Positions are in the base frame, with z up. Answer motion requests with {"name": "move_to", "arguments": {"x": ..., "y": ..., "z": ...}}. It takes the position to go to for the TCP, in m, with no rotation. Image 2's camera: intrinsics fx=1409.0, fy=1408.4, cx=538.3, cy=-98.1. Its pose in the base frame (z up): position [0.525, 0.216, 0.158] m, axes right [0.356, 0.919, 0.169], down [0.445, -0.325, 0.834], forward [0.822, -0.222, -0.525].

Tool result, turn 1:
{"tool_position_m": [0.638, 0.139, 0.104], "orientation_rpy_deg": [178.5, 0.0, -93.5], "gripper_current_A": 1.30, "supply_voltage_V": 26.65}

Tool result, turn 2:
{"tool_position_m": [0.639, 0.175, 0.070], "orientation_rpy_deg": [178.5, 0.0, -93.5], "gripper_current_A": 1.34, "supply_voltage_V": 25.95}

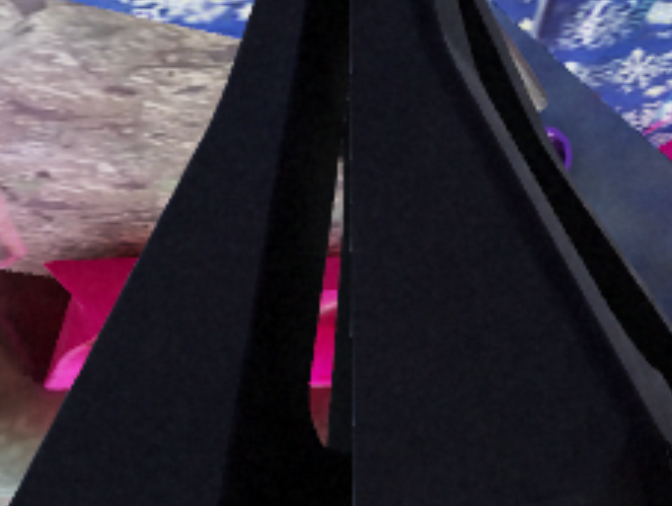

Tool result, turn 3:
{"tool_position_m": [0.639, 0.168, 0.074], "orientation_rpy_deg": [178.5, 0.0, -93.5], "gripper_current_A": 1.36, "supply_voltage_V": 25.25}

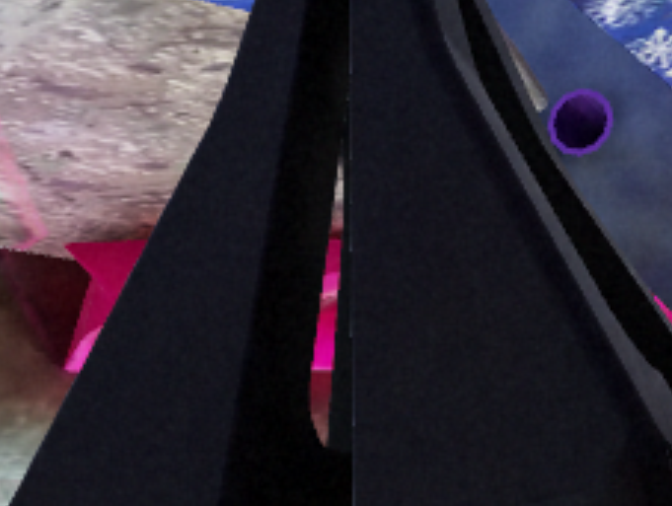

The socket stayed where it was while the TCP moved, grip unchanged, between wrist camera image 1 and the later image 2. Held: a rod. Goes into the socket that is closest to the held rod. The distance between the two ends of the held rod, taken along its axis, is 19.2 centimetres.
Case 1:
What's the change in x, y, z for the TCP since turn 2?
[0.000, -0.007, 0.004]

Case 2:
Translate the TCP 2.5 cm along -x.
{"name": "move_to", "arguments": {"x": 0.614, "y": 0.168, "z": 0.074}}
